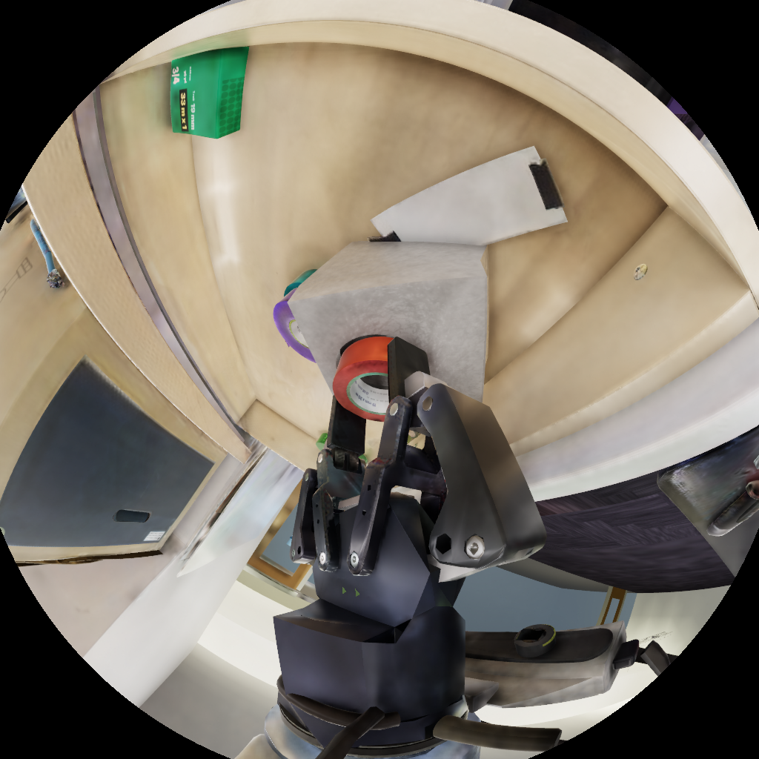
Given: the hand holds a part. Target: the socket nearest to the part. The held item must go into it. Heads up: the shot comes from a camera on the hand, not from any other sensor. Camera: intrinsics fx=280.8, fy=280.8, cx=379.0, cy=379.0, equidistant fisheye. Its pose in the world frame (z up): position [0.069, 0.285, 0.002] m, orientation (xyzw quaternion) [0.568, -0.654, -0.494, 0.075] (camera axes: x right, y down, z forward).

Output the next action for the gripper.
Move the part 2.2 mm left and 0.7 mm to the far side. Then slide it straight in.
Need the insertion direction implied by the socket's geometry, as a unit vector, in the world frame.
[0.00, 0.37, -0.93]
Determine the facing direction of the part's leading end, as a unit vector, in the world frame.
[0.00, 0.38, -0.93]
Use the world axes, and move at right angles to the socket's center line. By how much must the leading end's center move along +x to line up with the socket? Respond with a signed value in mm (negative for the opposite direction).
0.4
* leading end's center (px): [383, 371]
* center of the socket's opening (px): [379, 370]
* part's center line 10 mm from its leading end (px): [381, 383]
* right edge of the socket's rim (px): [424, 377]
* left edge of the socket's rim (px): [335, 362]
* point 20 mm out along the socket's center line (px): [375, 396]
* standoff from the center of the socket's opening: 0.9 mm
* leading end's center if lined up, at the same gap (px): [379, 371]
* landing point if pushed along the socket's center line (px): [383, 370]
